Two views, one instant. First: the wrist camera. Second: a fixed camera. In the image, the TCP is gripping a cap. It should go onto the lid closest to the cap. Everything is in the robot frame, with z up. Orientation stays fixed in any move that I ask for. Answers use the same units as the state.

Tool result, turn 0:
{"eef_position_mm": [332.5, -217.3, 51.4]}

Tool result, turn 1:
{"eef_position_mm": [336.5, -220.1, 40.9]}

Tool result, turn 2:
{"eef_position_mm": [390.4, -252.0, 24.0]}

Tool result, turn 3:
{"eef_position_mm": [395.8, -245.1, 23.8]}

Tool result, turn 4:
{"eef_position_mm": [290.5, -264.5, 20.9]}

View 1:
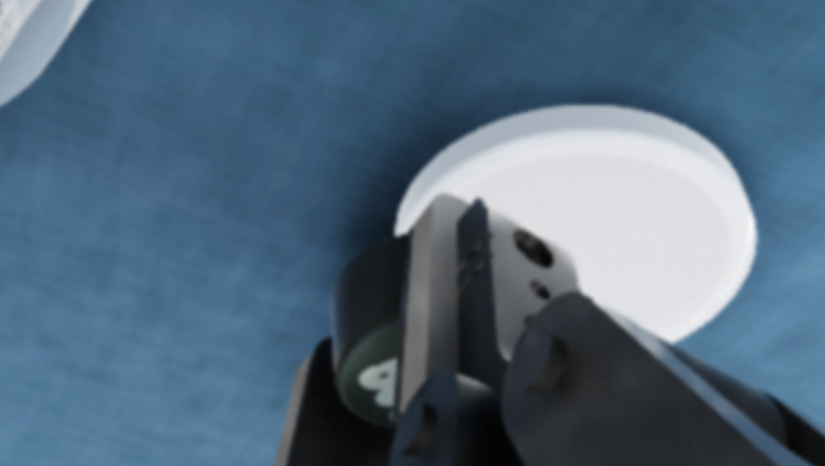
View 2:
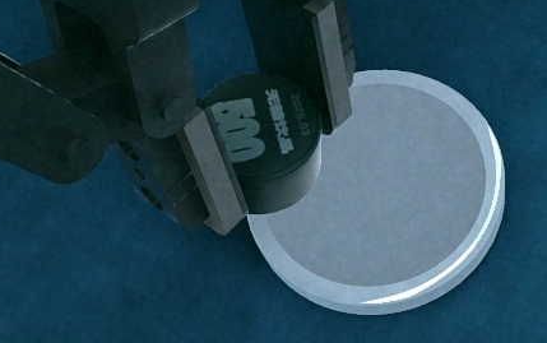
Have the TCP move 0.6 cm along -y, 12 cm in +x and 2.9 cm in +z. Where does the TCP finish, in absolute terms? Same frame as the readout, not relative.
[410.5, -270.5, 49.9]

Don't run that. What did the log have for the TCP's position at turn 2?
[390.4, -252.0, 24.0]
